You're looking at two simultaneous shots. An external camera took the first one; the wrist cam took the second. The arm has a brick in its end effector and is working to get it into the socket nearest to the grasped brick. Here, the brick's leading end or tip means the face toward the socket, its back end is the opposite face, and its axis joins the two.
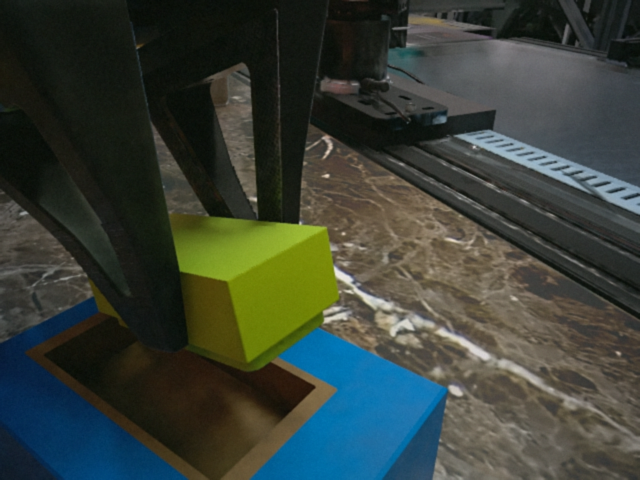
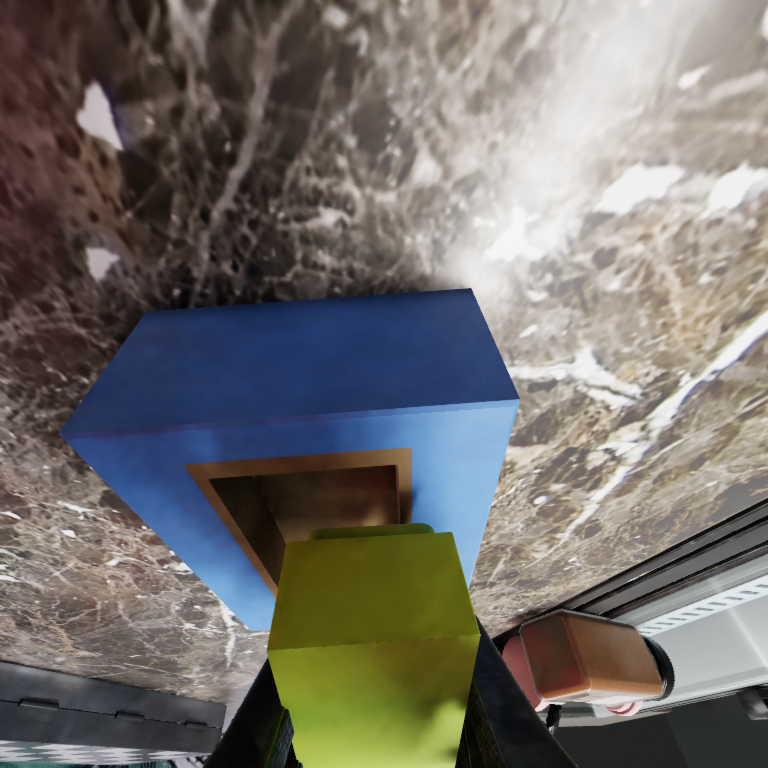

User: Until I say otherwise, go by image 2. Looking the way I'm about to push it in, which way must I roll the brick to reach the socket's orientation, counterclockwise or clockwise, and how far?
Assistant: Counterclockwise, 3°.

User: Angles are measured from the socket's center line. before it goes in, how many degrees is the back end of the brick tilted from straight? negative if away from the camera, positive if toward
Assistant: +15°

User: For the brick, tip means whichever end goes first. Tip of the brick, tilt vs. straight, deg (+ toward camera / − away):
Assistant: -15°

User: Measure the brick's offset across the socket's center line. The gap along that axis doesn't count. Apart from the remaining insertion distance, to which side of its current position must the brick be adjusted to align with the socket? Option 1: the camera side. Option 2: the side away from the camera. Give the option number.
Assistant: 1

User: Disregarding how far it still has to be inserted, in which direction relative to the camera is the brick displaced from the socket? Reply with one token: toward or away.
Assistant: away

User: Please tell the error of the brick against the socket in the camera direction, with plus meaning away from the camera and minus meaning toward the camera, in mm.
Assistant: +5 mm

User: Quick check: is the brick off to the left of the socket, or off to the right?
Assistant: It's off to the right.

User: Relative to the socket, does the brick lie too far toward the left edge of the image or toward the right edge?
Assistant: It lies too far toward the right edge.
